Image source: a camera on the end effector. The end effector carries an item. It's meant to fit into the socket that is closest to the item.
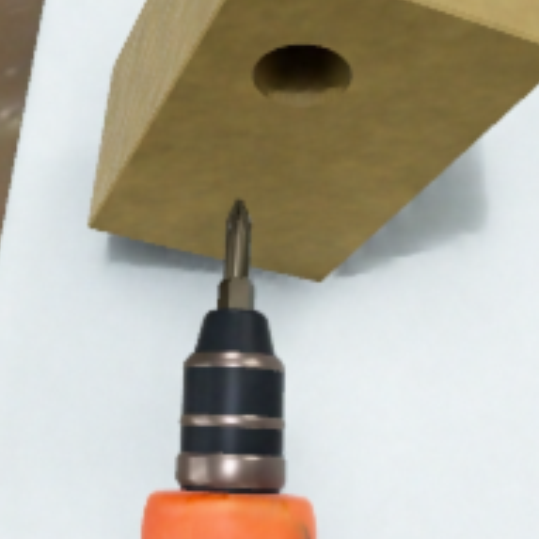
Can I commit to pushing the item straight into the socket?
No. Tilt the item's rear end 17° toward the camera, pivoting on its leading end. Move the item 0.007 m right and 0.007 m toward the camera. Then push it straight in.
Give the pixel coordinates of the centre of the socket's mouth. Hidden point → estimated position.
[301, 76]
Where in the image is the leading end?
[239, 199]
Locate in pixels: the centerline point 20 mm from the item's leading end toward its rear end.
[233, 380]
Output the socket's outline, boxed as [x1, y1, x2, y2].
[252, 44, 351, 106]
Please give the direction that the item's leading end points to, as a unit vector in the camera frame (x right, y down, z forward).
[0.04, -0.92, 0.38]
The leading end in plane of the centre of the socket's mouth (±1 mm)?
no
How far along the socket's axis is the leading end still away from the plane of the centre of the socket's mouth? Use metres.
0.013 m
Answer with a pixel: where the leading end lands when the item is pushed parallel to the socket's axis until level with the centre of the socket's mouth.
[243, 108]
